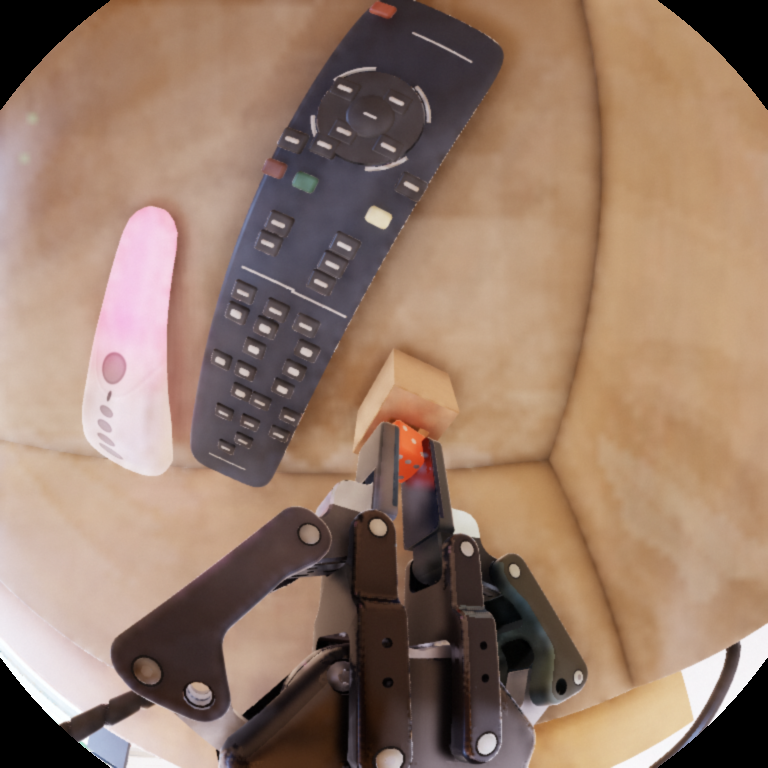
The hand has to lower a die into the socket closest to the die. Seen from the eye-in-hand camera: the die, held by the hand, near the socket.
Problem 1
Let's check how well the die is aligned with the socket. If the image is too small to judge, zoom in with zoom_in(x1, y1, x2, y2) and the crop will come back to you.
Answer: zoom_in(310, 390, 430, 510)
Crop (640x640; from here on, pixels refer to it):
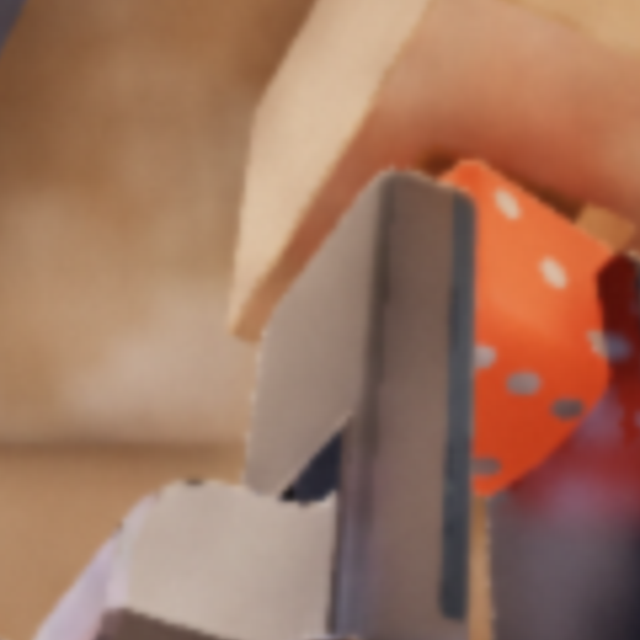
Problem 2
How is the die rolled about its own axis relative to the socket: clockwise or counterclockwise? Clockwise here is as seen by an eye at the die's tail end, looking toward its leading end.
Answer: Clockwise
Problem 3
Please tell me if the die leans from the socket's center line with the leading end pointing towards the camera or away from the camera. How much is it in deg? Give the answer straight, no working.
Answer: Towards, 3°
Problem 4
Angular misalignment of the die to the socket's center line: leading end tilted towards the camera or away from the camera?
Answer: Towards
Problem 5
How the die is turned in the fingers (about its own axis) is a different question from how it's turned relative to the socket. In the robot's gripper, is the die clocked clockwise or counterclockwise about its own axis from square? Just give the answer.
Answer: Clockwise
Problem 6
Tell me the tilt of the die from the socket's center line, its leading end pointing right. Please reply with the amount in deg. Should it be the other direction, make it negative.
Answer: 0
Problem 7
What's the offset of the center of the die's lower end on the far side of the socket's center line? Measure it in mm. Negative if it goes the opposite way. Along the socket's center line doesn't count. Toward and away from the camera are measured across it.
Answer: -2
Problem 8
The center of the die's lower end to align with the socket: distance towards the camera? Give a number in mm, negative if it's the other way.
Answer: -2
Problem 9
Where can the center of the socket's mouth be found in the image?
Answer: [479, 264]
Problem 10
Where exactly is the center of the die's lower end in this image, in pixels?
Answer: [475, 254]
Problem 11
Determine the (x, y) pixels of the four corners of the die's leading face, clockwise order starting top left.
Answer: [329, 261], [468, 145], [621, 246], [481, 351]
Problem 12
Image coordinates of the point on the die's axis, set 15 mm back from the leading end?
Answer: [481, 410]
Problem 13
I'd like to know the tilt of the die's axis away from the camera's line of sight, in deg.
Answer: 45°
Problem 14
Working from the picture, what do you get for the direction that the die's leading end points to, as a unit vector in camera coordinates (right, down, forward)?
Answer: [0.01, -0.58, 0.82]
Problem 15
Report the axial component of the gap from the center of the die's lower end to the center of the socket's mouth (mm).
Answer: 1 mm
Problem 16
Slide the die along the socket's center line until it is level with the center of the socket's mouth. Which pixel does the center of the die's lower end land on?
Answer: [474, 244]
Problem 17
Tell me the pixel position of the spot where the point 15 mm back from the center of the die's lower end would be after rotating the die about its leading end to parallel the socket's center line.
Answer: [480, 401]
